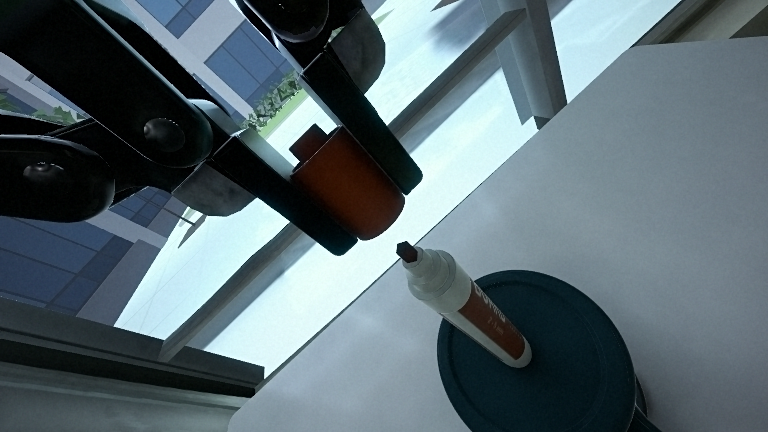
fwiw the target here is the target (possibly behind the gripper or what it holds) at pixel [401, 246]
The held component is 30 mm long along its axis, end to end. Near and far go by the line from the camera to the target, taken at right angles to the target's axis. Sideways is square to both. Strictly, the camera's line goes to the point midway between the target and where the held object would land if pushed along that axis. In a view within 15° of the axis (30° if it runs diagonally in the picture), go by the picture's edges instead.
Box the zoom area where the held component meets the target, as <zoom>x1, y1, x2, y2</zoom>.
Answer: <zoom>300, 130, 440, 270</zoom>
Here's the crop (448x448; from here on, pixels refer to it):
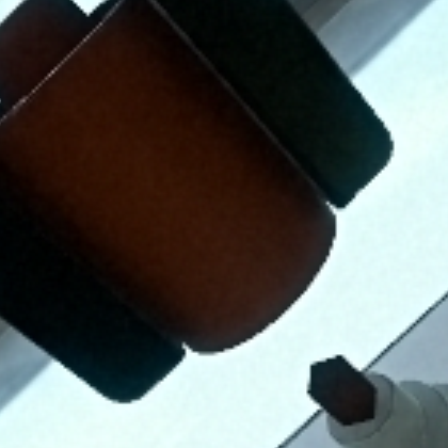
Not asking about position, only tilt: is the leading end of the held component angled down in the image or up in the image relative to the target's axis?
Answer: down
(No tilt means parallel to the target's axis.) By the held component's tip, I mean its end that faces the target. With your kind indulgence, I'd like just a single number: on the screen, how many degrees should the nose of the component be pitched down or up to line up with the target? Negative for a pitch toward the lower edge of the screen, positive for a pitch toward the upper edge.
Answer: +2°
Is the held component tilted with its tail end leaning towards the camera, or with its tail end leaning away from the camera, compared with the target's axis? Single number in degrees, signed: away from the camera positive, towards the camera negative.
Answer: 11
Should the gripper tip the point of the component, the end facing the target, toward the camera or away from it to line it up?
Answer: Away from it
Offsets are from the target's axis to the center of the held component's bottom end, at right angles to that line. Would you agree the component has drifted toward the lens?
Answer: No
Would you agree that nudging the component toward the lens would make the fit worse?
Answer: No
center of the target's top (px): (323, 374)
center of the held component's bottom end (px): (259, 277)
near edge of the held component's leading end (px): (294, 307)
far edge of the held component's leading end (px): (230, 253)
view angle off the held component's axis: 66°
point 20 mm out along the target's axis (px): (177, 240)
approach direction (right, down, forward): [0.59, 0.57, 0.58]
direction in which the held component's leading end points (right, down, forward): [0.63, 0.65, 0.42]
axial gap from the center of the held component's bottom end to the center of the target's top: 0.0071 m
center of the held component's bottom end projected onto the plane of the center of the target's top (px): (302, 319)
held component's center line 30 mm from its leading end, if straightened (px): (5, 34)
